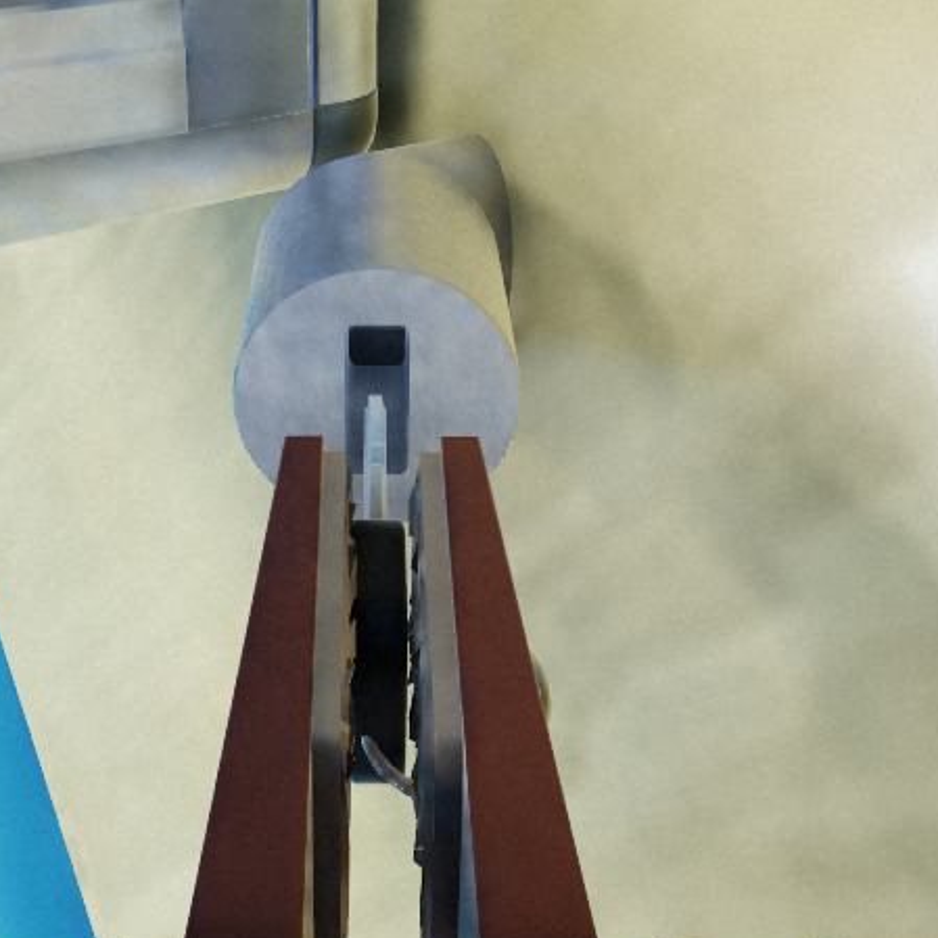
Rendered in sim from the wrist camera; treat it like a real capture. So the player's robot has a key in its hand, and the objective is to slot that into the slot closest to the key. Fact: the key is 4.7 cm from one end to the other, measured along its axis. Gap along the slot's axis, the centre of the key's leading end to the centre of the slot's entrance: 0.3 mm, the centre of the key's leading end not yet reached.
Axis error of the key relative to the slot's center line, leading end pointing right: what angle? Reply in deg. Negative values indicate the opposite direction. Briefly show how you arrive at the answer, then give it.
Leading end at (375, 397)
30 mm back along its center line: (376, 607)
If it were straight, that would be at (374, 549)
The difference has a component of 1.9 px right
At about 11.17 px/mm, that's 1.9 / 11.17 = 0.2 mm
Its tail end leans asin(0.2 / 30) = 0° that way
So: 0

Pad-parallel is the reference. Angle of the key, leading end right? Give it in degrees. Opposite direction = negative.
0

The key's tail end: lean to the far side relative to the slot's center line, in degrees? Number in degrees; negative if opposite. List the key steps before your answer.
If it were straight, the key would be seen about 27° from end-on
It's seen about 39° from end-on
Its tail end leans 39 - 27 = 12° to the far side, so its leading end points to the near side
So: 12
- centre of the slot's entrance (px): (377, 401)
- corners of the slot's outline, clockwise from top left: (344, 325), (410, 325), (408, 474), (345, 474)
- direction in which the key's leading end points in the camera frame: [-0.01, -0.55, 0.83]
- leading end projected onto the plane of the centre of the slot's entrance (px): (375, 395)
